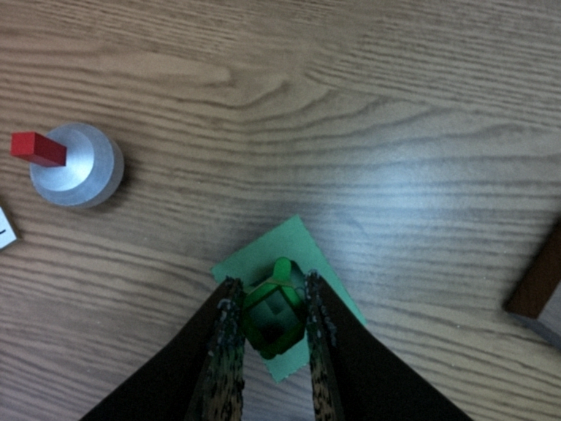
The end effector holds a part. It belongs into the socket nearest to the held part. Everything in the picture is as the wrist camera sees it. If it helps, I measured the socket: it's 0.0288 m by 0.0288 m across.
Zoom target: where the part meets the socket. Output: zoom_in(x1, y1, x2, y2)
zoom_in(180, 220, 340, 380)
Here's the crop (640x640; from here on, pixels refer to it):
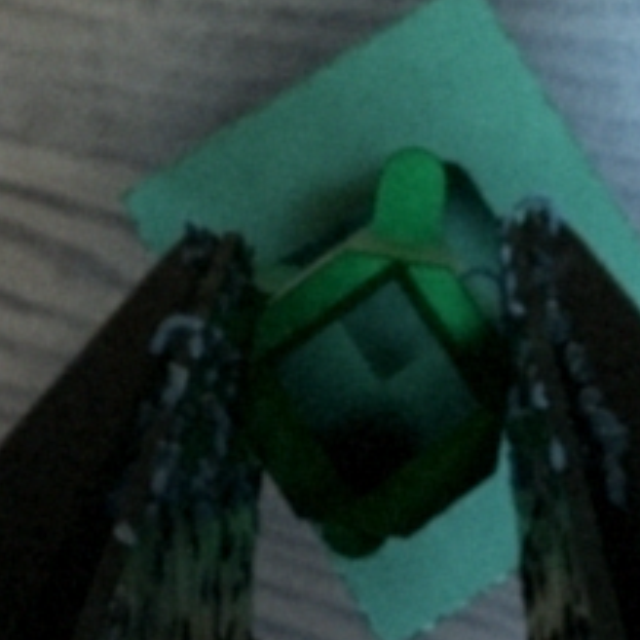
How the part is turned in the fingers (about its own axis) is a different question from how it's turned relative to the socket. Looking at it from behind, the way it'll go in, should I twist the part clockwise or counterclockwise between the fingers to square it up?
clockwise
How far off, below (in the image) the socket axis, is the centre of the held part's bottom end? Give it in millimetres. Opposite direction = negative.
-2.9
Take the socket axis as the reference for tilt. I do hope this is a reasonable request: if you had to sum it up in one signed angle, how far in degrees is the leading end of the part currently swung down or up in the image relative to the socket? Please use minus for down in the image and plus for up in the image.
-2°
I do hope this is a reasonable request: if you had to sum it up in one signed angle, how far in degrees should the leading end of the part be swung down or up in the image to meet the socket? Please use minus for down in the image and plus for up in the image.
+2°
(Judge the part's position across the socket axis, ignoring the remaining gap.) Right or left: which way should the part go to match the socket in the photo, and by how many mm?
Right, 2.2 mm
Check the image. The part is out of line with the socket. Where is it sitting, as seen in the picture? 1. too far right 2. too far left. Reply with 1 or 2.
2
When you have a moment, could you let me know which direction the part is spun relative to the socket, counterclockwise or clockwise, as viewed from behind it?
Counterclockwise
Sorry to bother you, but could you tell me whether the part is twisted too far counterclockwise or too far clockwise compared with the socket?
Counterclockwise
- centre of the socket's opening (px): (414, 329)
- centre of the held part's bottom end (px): (393, 312)
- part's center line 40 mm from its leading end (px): (378, 376)
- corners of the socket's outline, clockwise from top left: (238, 287), (454, 149), (594, 372), (374, 516)
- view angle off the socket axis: 9°
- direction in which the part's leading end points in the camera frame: [0.02, 0.17, 0.98]
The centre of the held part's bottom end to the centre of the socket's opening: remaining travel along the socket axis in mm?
Hard to tell when looking along the axis: probably 5 to 20 mm. A side view would settle it.
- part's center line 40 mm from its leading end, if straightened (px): (375, 397)
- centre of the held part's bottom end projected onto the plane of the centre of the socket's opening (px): (395, 302)
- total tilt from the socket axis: 2°
